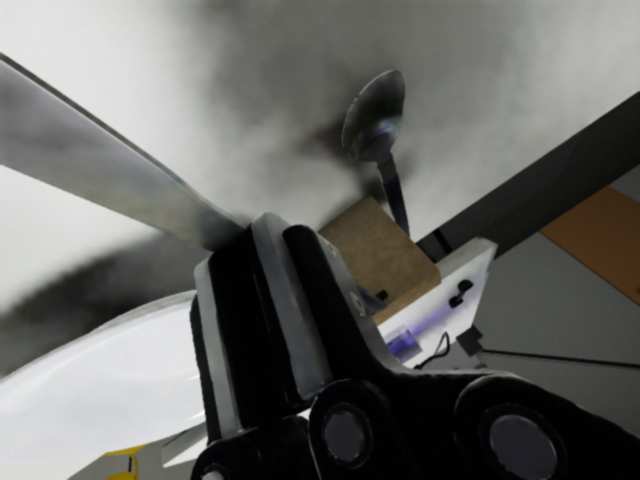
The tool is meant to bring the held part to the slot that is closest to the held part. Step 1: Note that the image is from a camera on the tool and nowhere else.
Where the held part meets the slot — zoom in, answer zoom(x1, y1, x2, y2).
zoom(330, 250, 430, 350)
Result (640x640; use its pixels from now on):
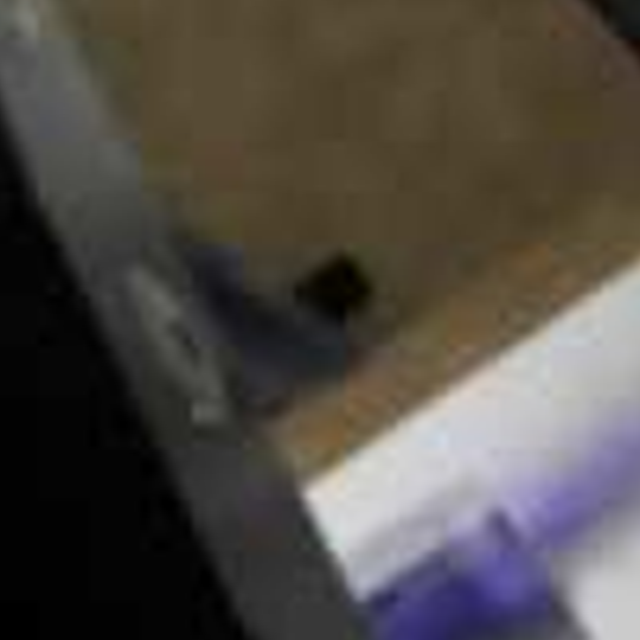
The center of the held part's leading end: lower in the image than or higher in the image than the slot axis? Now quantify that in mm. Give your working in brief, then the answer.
Leading end at (319, 372), slot at (311, 308)
Gap along the axis ≈ 0.4 mm
Pushed straight in, it lands at (320, 373)
Its miss has a component of 65.7 px down in the image
Scale that way ≈ 10.78 px/mm
Offset = 65.7 / 10.78 = 6.1 mm
=> 6.1 mm lower
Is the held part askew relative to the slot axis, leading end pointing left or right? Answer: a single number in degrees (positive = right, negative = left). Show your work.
Leading end at (319, 372)
20 mm back along its center line: (247, 339)
If it were straight, that would be at (263, 319)
The difference has a component of 18.0 px left
At about 11.98 px/mm, that's 18.0 / 11.98 = 1.5 mm
Its rear end leans asin(1.5 / 20) = 4° that way, so its leading end points right
=> 4
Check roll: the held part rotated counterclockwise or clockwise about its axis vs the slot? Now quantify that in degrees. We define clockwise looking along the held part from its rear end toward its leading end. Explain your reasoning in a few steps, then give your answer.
Across its leading end, its midline runs from (312, 353) to (326, 392)
Matched to the slot, that would run from (307, 356) to (331, 390)
So it's rolled about 15° clockwise
=> 15° clockwise
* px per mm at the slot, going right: 10.7
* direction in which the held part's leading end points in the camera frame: [0.48, 0.34, 0.81]
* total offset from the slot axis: 6.1 mm
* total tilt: 6°
